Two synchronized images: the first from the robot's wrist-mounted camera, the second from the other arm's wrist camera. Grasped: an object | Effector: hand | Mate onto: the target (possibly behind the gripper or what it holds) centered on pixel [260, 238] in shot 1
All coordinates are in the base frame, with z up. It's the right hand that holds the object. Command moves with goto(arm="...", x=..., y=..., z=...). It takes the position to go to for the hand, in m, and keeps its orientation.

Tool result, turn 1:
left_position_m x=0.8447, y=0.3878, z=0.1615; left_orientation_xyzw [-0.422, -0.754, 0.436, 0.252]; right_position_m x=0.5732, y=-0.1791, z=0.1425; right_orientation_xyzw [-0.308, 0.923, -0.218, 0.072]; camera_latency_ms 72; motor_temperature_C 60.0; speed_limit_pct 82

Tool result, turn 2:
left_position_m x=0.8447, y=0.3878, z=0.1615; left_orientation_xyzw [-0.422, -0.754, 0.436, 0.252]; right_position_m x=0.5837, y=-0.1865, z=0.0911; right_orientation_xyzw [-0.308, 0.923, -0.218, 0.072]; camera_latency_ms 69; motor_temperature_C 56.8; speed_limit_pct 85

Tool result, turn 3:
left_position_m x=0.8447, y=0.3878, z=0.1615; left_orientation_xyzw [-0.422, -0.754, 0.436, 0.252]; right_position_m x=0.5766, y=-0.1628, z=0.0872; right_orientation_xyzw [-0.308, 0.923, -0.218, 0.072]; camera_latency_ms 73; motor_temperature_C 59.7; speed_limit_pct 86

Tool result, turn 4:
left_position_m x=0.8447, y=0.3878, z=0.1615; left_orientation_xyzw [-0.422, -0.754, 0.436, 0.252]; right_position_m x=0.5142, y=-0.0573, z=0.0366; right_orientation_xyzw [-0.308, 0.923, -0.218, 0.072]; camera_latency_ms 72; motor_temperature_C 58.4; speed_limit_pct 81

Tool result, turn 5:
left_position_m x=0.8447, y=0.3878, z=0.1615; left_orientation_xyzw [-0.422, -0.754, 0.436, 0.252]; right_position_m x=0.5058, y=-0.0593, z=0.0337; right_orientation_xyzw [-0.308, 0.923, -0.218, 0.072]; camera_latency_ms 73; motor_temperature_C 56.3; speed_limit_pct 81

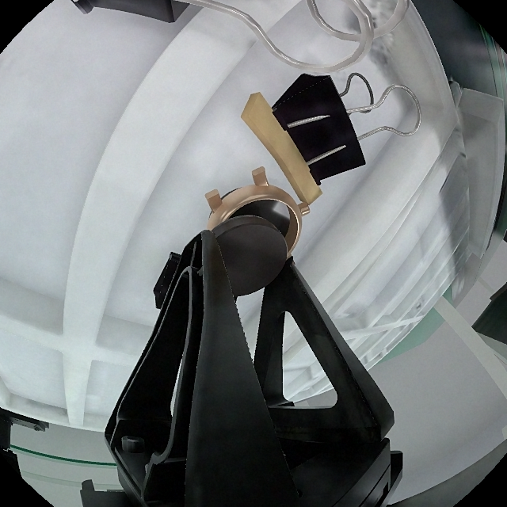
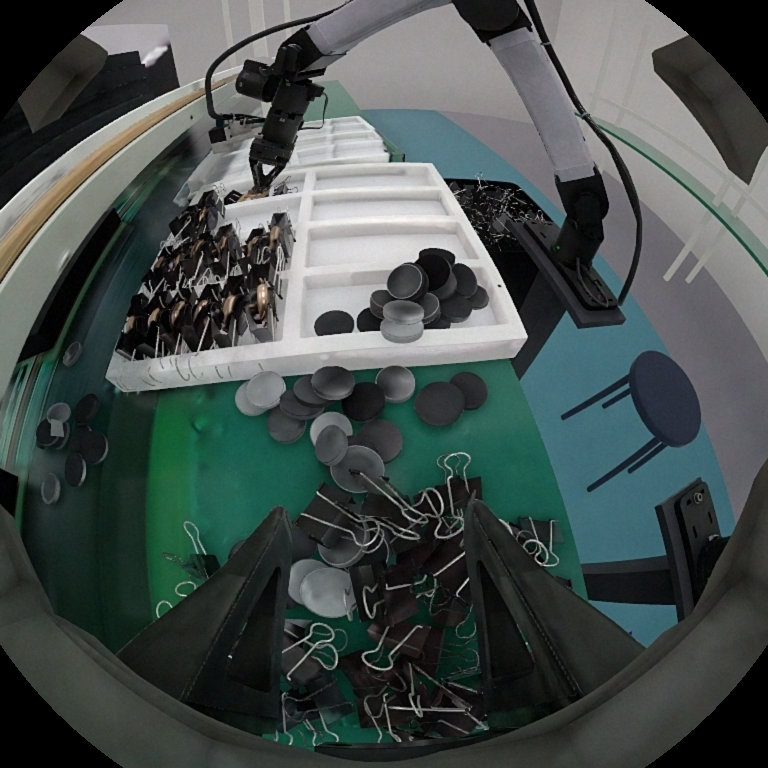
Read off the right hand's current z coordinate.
0.0337 m
